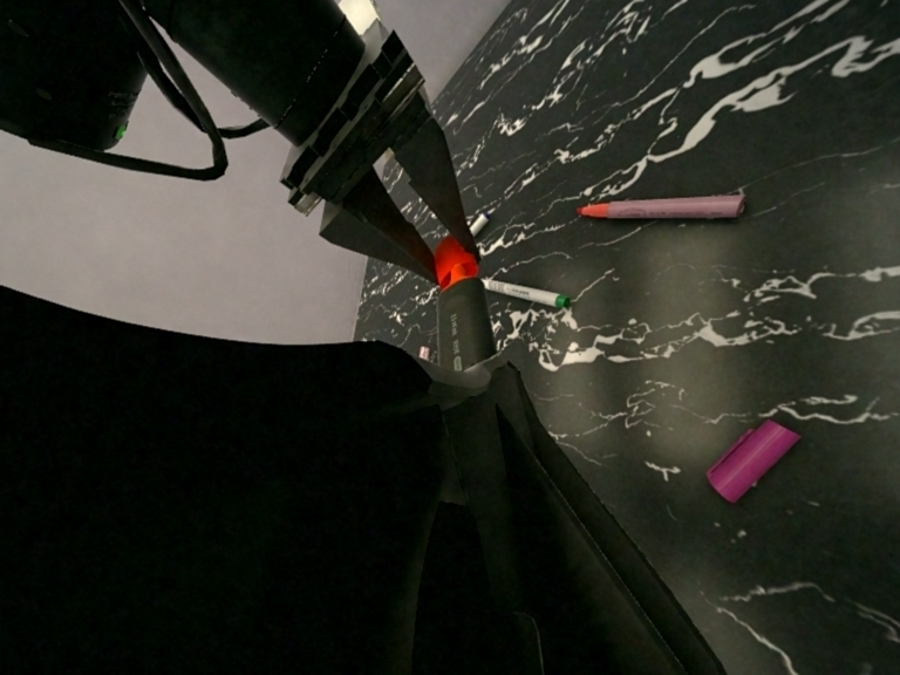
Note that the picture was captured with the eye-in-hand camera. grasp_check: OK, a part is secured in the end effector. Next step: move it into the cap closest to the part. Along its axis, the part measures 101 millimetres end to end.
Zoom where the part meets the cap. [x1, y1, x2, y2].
[410, 200, 530, 320]
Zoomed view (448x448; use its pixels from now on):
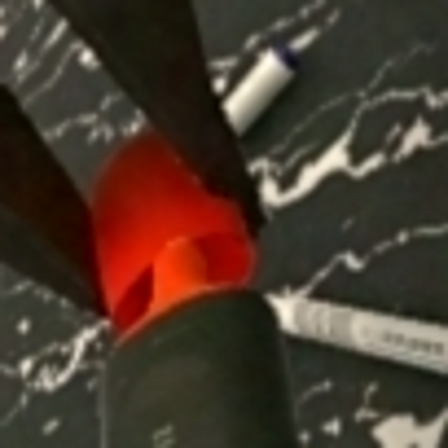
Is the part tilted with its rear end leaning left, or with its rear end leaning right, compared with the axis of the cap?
Left
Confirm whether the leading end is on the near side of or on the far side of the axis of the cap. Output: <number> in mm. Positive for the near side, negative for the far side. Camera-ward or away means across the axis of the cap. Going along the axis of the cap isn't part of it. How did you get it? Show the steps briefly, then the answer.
Leading end at (177, 240), cap at (182, 290)
Gap along the axis ≈ 1.2 mm
Pushed straight in, it lands at (175, 235)
Its miss has a component of 54.2 px to the near side
Scale that way ≈ 4.7 px/mm
Offset = 54.2 / 4.7 = 11.5 mm
Final answer: +11.5
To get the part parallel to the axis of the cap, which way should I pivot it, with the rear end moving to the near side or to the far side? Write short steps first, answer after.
If it were straight, the part would be seen about 41° from end-on
It's seen about 34° from end-on
Its rear end leans 41 - 34 = 7° to the near side, so its leading end points to the far side
Final answer: Far side
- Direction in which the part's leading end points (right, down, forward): [-0.04, -0.75, 0.66]
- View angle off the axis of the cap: 44 degrees
